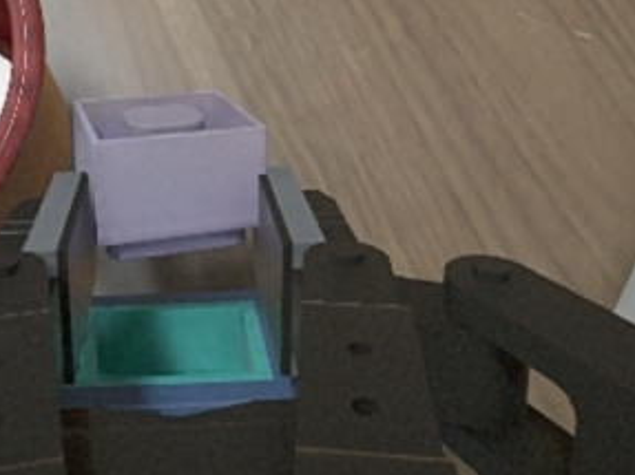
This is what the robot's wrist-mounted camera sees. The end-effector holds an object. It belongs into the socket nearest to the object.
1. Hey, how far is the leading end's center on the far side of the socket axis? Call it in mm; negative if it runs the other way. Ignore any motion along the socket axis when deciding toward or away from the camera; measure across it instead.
0
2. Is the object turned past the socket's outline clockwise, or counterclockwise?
counterclockwise
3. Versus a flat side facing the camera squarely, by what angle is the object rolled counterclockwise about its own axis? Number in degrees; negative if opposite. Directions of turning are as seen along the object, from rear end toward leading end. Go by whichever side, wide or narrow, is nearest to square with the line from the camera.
+12
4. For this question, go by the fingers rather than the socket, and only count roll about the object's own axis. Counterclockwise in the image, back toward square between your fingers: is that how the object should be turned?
No
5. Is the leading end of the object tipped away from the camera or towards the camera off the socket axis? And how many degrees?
away, 8°
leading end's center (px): [166, 226]
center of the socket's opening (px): [167, 339]
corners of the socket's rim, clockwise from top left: [95, 311], [241, 306], [255, 372], [76, 379]
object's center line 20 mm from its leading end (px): [163, 131]
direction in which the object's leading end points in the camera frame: [0.01, 0.98, 0.20]
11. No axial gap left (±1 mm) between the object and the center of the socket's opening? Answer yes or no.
no
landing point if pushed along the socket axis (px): [168, 338]
